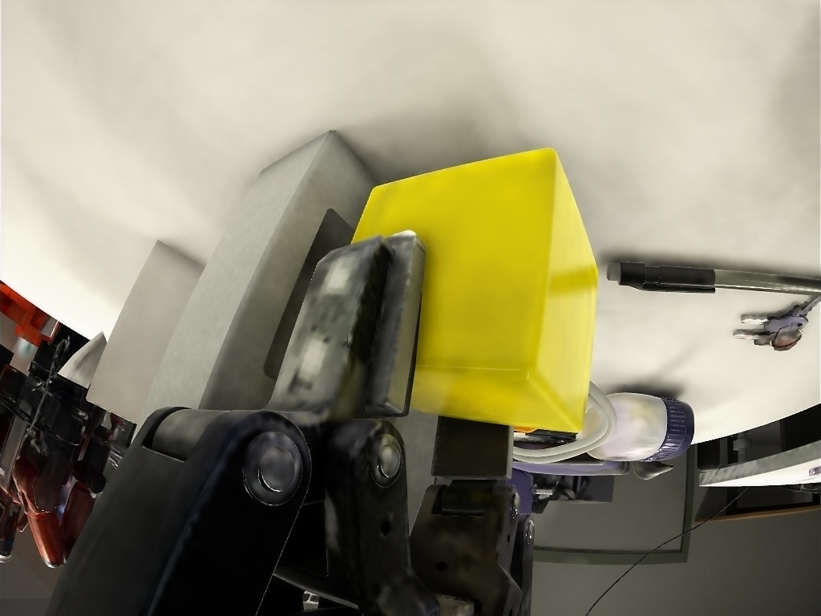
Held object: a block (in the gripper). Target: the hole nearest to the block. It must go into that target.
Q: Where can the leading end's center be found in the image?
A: x=398, y=307
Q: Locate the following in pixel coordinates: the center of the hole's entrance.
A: x=360, y=327
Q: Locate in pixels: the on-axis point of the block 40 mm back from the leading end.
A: x=536, y=304
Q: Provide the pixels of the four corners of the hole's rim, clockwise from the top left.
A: x=329, y=205, x=423, y=299, x=391, y=437, x=260, y=372
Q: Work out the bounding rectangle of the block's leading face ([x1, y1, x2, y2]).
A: [305, 185, 456, 413]
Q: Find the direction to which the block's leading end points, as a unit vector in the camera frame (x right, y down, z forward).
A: [-0.80, 0.02, 0.59]
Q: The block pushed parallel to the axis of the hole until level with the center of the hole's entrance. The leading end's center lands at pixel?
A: x=370, y=311
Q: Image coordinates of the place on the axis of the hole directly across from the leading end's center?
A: x=388, y=325
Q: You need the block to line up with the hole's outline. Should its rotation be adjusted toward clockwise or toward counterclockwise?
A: It should be adjusted toward clockwise.
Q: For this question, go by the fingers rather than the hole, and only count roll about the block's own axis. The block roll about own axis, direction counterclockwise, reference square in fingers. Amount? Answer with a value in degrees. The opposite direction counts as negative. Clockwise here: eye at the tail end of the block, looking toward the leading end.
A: 5
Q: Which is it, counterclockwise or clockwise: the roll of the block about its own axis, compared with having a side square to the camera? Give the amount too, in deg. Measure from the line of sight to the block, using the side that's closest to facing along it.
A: Clockwise, 27°
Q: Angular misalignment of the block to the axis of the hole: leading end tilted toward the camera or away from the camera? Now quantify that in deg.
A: Away, 2°
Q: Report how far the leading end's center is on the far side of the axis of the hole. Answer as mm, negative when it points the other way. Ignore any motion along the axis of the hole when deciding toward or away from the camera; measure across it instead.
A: 5.4
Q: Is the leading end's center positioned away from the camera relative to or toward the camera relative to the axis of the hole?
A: Away
